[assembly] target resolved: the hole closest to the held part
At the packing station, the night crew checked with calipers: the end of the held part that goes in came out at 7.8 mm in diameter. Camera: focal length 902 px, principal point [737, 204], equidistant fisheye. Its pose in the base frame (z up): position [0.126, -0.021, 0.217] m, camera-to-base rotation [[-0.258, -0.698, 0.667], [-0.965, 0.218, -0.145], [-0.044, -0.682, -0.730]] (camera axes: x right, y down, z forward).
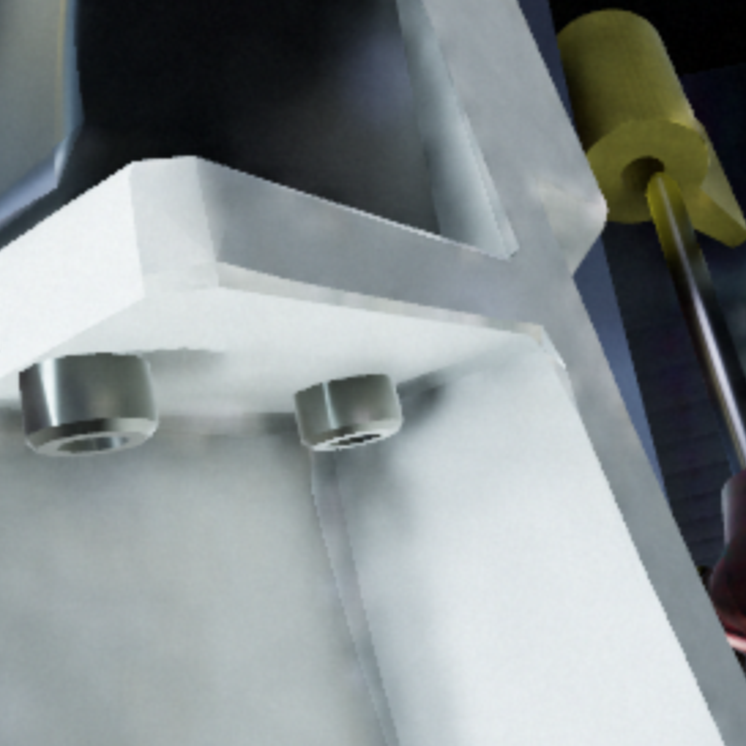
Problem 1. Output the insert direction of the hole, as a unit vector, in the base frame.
[1.00, 0.05, 0.00]
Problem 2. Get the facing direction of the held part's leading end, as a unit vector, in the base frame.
[0.99, 0.01, -0.11]
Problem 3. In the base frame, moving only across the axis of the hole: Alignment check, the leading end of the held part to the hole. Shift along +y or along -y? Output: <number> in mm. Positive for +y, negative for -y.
3
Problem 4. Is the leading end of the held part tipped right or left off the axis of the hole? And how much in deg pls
1 degree right
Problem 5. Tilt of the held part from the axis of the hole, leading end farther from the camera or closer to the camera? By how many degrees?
7 degrees farther
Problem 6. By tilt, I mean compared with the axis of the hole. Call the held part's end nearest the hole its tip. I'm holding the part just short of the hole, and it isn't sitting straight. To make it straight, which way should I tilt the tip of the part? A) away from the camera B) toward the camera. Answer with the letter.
B
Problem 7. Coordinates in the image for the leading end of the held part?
[658, 178]
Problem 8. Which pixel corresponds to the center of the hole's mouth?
[643, 173]
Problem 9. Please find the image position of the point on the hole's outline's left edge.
[621, 181]
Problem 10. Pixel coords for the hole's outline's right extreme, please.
[664, 166]
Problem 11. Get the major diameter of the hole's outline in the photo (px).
46
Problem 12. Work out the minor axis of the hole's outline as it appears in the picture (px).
32
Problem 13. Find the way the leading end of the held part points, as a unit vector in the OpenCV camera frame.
[-0.26, -0.62, 0.74]
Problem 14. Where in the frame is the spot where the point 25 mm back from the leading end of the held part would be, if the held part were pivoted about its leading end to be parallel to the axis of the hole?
[686, 253]
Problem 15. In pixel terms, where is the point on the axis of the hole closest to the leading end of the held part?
[646, 182]
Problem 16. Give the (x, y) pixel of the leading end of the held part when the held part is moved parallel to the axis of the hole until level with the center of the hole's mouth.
[655, 170]
